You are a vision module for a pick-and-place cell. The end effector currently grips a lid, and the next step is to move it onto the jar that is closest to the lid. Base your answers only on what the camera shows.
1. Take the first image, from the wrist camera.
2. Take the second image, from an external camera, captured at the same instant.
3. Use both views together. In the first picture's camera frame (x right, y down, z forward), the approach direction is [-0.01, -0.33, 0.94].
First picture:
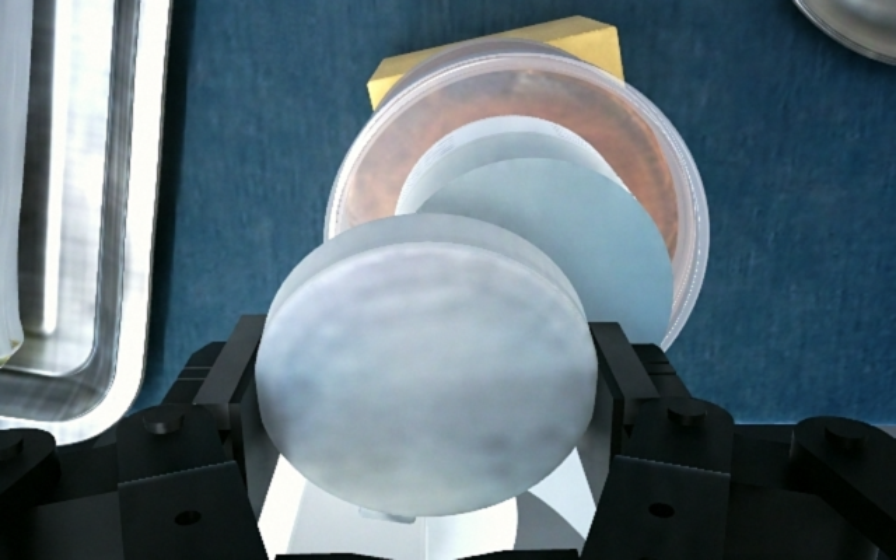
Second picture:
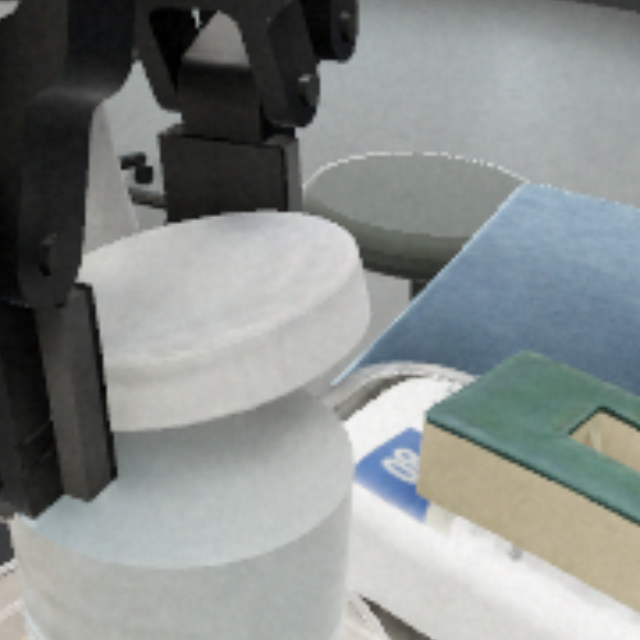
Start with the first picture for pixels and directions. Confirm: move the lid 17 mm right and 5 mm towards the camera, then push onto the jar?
No. Tilt the lid's rear end 12 degrees towards the camera, pivoting on its leading end. Then make that move, and slide it straight on.
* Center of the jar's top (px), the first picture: (528, 301)
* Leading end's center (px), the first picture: (427, 356)
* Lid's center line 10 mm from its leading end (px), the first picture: (427, 395)
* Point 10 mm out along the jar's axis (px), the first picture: (534, 324)
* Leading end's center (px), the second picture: (194, 341)
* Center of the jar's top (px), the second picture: (176, 451)
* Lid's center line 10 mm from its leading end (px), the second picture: (176, 278)
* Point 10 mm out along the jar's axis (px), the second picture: (172, 387)
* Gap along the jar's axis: 7 mm
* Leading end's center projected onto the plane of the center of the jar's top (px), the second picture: (197, 383)
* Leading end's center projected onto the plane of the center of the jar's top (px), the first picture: (427, 339)
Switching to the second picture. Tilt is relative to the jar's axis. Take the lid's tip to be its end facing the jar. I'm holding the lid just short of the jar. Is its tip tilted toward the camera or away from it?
Toward the camera.
